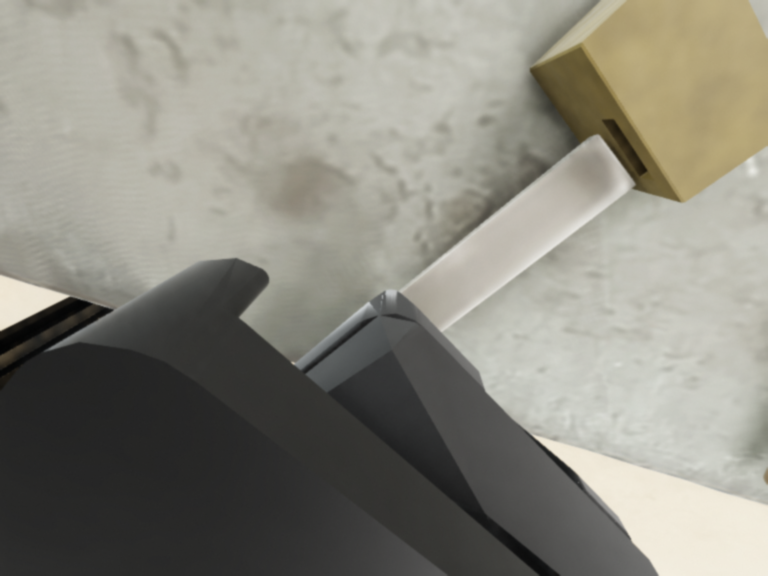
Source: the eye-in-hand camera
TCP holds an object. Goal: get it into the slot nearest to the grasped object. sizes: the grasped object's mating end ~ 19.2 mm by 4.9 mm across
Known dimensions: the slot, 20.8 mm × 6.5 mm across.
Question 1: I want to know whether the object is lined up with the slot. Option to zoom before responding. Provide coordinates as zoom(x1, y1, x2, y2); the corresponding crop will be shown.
zoom(390, 0, 700, 310)
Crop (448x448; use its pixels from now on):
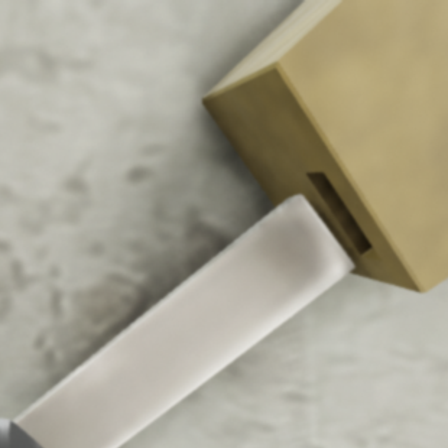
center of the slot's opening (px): [343, 216]
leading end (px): [324, 230]
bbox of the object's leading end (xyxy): [291, 191, 358, 266]
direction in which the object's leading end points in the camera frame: [0.73, -0.62, -0.28]
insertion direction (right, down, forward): [0.72, -0.61, -0.33]
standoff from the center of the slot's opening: 1.3 mm
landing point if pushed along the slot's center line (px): [330, 225]
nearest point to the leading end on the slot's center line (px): [337, 221]

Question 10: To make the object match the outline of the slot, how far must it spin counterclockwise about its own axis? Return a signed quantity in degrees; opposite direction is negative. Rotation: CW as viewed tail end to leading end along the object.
-8.2

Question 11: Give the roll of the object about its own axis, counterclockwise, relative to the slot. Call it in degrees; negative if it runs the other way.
8.2

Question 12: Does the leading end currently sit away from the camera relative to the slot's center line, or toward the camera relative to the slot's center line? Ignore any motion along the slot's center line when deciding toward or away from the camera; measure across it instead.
away

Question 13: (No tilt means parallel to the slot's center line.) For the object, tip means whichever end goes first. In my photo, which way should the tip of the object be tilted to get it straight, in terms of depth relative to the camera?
Toward the camera

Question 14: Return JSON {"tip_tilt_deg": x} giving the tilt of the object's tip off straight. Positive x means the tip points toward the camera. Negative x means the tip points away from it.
{"tip_tilt_deg": -3.0}
